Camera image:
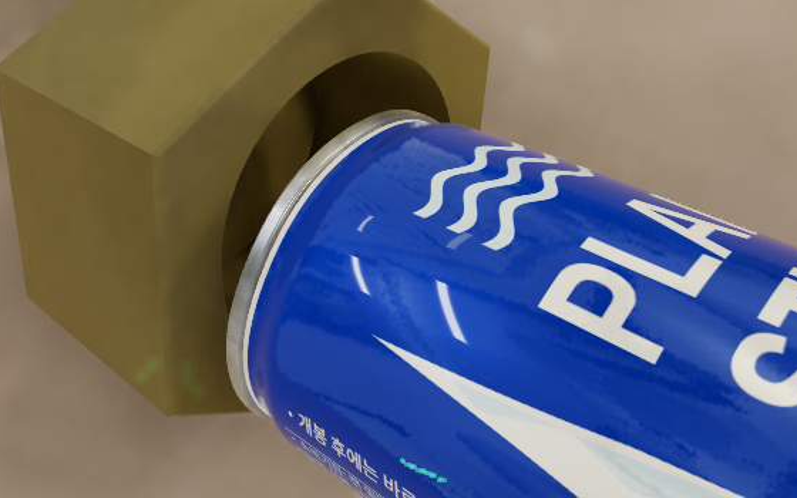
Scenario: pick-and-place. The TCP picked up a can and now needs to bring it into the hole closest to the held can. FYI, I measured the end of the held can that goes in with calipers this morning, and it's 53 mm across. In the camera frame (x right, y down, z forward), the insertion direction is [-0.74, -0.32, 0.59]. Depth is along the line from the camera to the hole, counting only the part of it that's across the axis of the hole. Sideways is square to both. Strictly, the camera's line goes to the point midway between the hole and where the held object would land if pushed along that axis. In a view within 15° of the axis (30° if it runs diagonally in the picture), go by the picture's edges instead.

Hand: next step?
Move the can 7.9 mm toward the top of the picture and 5.9 mm to the far side. Then guide it straight in.
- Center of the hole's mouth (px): [351, 210]
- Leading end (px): [355, 268]
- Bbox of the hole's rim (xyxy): [221, 52, 451, 359]
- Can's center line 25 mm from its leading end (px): [489, 341]
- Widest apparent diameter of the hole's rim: 329 px
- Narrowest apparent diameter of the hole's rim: 198 px
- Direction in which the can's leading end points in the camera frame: [-0.75, -0.32, 0.58]
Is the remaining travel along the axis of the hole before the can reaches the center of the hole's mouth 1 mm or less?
No
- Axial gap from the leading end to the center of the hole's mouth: 10.2 mm
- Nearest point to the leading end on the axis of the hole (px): [397, 233]
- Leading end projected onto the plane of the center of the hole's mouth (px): [309, 243]
